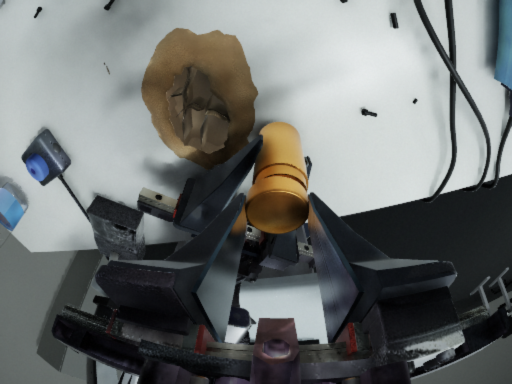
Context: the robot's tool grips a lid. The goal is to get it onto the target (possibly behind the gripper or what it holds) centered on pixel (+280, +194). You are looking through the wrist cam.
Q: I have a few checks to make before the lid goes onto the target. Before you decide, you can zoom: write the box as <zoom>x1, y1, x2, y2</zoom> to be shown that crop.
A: <zoom>220, 130, 340, 250</zoom>
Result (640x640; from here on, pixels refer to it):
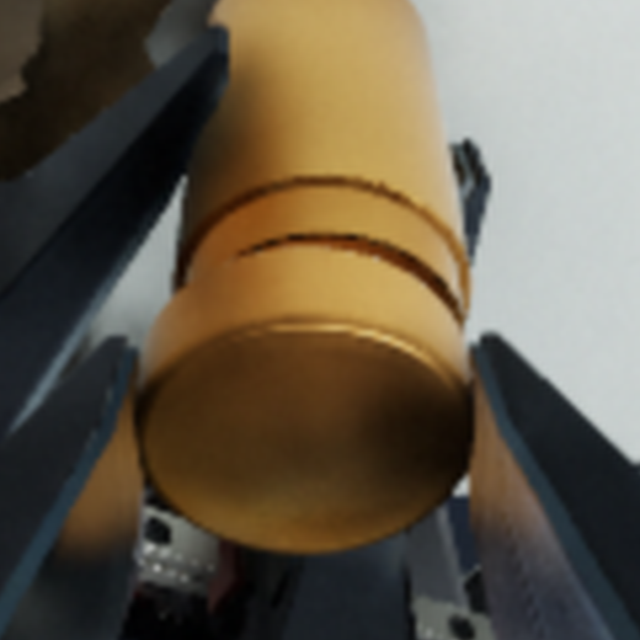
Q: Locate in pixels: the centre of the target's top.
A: [323, 345]
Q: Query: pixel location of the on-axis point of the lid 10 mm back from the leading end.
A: [305, 448]
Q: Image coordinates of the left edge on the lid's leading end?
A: [141, 379]
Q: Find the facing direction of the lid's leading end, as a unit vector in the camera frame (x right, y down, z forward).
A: [0.06, -0.65, 0.75]
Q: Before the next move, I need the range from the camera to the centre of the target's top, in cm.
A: 13.1 cm
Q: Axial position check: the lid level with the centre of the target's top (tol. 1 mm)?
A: no
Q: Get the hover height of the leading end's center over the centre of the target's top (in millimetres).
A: 6 mm
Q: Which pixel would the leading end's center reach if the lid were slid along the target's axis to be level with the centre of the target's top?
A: [304, 335]
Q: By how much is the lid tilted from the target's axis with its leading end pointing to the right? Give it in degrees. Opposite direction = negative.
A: 0
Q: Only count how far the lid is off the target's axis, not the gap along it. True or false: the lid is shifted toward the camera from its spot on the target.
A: True
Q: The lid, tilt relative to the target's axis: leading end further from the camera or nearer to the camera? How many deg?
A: further, 2°
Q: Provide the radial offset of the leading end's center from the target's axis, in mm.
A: 2 mm
